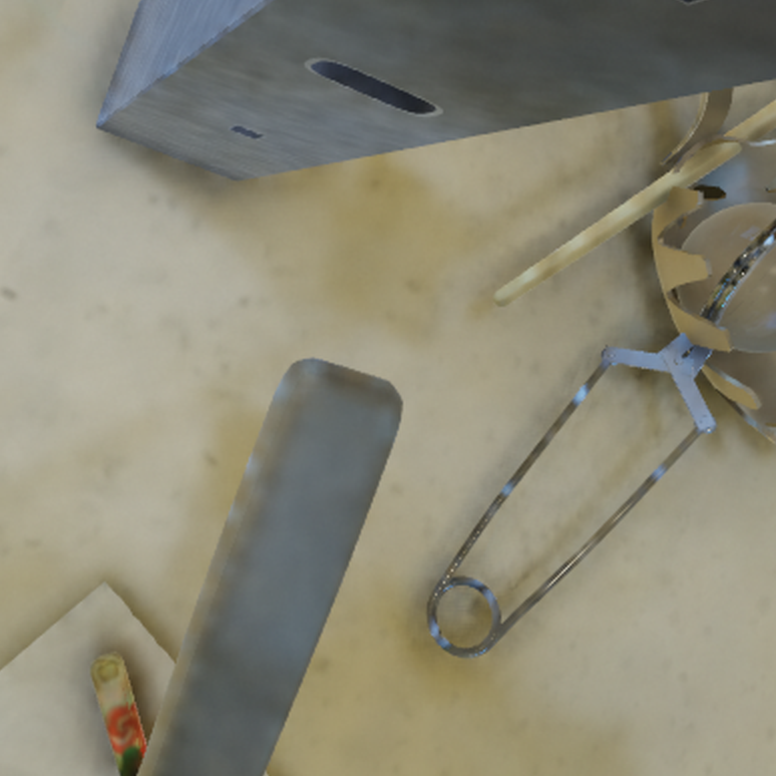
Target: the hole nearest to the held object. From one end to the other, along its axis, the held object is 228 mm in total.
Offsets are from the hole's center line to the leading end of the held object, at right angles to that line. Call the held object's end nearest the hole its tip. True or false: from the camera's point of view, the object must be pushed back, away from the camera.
True
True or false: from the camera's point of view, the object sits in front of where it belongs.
True
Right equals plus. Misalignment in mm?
7.4 mm
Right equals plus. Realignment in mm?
-7.4 mm
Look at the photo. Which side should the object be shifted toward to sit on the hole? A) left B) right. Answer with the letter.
A
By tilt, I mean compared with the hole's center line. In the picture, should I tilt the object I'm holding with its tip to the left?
Yes
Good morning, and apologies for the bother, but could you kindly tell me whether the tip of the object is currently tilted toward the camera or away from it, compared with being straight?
Toward
